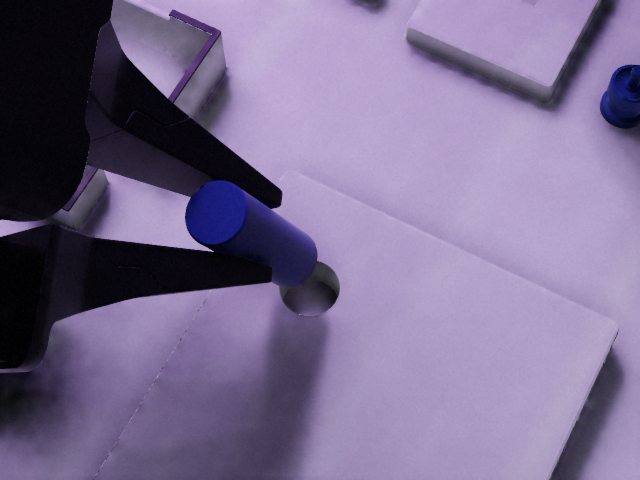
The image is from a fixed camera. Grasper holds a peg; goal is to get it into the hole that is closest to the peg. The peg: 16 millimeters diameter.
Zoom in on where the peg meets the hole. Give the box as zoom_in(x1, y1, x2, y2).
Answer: zoom_in(150, 80, 410, 340)
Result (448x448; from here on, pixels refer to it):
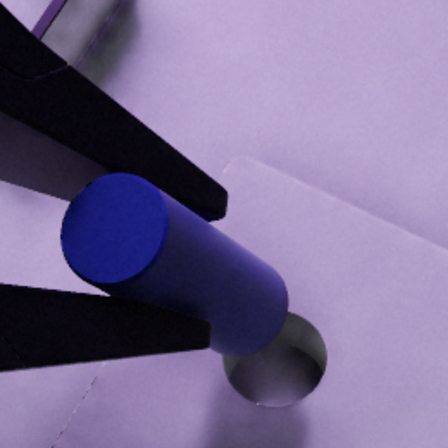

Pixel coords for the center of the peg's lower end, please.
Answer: (241, 307)

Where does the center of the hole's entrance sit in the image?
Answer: (274, 357)

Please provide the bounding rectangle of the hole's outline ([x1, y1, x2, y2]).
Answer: [223, 310, 326, 405]

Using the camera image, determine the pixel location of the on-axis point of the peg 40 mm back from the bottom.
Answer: (139, 245)

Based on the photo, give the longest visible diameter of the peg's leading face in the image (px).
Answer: 103 px

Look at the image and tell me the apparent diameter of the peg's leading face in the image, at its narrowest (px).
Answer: 93 px

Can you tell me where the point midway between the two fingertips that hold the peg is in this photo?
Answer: (202, 266)

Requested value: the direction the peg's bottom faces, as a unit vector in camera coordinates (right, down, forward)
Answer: [0.33, 0.23, 0.91]

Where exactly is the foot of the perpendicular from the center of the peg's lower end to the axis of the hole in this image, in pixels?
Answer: (272, 317)

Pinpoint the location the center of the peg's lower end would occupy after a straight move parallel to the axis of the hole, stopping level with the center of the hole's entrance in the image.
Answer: (245, 348)

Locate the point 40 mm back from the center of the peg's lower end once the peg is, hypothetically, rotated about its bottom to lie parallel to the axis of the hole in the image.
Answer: (230, 189)

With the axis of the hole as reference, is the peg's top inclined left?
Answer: Yes

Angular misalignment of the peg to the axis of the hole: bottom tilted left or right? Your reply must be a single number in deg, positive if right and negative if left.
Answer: 19.4

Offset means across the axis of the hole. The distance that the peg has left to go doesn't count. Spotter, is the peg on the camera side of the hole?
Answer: No

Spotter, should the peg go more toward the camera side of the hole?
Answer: Yes

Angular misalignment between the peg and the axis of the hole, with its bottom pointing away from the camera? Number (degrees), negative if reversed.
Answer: 9.6

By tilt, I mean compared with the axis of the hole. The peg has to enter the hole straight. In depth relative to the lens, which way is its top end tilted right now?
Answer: Toward the lens

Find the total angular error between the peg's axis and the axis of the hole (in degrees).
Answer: 21.5°
